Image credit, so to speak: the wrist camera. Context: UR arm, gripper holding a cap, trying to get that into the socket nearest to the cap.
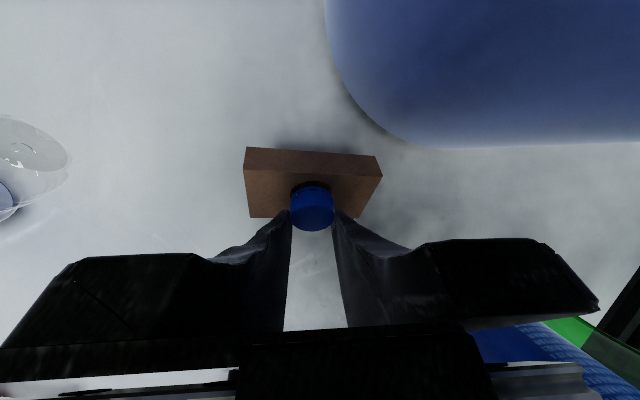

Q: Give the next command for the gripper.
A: Swing the cap's back end 3 degrees right and 5 degrees away from the camera, pivoting on its leading end. Shift the cap 1 mm toward the camera. Then slide it straight in.
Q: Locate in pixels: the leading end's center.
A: [312, 201]
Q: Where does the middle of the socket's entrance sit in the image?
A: [311, 195]
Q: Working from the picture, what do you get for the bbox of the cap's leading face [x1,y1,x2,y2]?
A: [290, 186, 333, 214]
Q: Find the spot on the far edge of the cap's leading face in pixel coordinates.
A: [313, 214]
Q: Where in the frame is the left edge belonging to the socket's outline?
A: [289, 197]
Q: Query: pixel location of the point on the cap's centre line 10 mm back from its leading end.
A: [312, 213]
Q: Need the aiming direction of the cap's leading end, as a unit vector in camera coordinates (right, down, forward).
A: [-0.05, -0.74, 0.67]
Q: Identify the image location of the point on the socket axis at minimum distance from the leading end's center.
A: [312, 201]
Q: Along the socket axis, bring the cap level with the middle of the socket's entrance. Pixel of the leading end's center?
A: [311, 196]
